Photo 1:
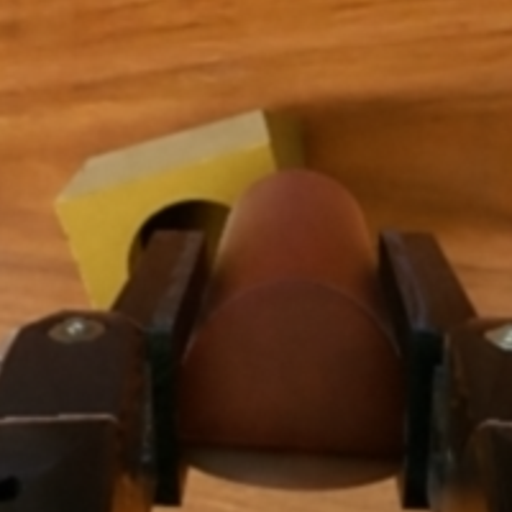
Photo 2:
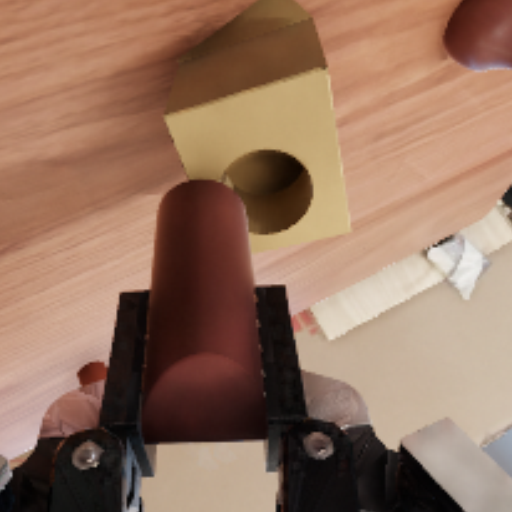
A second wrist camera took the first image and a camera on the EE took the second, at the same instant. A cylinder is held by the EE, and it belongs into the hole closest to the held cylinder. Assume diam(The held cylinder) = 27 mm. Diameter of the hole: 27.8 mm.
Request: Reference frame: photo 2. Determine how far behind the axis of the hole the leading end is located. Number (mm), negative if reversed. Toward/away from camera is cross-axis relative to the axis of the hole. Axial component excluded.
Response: 8
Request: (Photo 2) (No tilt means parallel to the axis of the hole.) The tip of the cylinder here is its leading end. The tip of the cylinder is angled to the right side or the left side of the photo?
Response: It is angled to the left side.
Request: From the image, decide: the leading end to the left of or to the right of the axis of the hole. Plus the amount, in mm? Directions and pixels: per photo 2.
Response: left, 18 mm
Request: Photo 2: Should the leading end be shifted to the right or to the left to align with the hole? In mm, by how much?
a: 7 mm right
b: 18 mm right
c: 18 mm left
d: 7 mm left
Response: b
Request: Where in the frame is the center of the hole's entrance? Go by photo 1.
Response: (198, 268)
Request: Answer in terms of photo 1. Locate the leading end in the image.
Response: (295, 238)
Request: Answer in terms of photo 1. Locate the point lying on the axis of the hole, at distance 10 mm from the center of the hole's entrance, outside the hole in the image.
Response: (196, 286)
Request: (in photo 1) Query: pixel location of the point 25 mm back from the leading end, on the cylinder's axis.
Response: (294, 281)
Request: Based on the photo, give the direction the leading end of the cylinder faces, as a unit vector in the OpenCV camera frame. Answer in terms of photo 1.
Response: [0.05, -0.35, 0.94]
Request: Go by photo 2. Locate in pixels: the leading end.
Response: (201, 218)
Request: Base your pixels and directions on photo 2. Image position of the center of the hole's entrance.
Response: (265, 195)
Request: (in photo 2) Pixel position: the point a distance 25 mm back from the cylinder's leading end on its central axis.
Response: (202, 273)
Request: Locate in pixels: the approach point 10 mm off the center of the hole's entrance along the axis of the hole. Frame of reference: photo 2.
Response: (265, 214)
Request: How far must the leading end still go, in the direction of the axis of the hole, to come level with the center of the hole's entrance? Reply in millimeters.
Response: 2 mm
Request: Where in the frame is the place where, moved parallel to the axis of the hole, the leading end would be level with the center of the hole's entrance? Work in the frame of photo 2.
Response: (202, 215)
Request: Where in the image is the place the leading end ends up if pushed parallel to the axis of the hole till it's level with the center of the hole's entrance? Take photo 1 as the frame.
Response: (294, 235)
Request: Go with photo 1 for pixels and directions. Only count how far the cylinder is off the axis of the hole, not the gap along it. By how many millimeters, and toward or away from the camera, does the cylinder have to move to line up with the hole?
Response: 5 mm away from the camera.
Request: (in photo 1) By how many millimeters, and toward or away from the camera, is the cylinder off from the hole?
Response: 5 mm toward the camera.
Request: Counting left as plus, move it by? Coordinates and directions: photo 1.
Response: 19 mm
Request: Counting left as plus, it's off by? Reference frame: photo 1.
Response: -19 mm
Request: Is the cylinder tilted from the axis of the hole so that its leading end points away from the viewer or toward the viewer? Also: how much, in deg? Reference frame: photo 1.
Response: away, 1 degree
